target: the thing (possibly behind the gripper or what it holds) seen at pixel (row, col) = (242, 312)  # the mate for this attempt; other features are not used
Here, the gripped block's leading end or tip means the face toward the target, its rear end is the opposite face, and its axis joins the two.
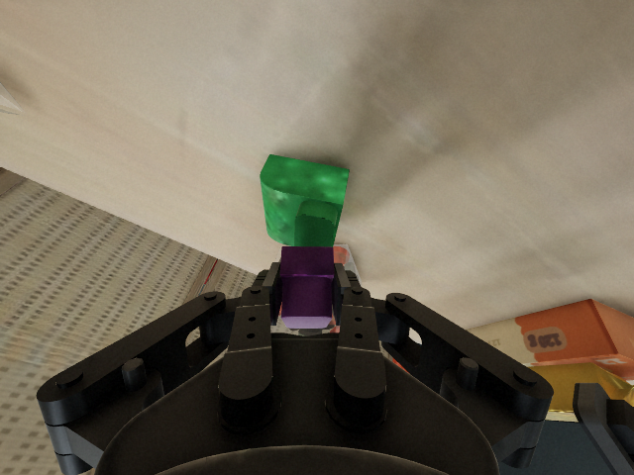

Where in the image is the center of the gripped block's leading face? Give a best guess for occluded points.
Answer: (307, 264)
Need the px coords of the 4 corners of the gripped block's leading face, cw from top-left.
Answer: (281, 246), (333, 246), (325, 277), (288, 277)
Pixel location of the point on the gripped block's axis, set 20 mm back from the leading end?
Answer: (307, 293)
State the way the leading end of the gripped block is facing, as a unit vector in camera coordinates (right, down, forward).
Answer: [-0.01, -0.90, 0.44]
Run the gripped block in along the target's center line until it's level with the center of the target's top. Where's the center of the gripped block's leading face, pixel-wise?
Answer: (312, 244)
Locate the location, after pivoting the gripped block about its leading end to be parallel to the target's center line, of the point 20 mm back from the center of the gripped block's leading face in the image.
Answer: (300, 290)
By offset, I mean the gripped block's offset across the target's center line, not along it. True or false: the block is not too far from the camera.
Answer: False
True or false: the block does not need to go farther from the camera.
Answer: True
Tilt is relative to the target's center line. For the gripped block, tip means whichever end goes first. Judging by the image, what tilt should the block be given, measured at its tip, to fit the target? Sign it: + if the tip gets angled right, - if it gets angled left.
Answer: 13°
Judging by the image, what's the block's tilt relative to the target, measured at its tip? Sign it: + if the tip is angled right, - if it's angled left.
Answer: -13°
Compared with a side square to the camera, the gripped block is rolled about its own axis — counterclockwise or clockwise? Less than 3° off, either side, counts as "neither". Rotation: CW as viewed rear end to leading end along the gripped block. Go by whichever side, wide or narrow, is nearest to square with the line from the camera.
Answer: neither
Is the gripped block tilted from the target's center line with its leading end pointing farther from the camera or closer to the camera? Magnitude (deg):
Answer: 10° closer
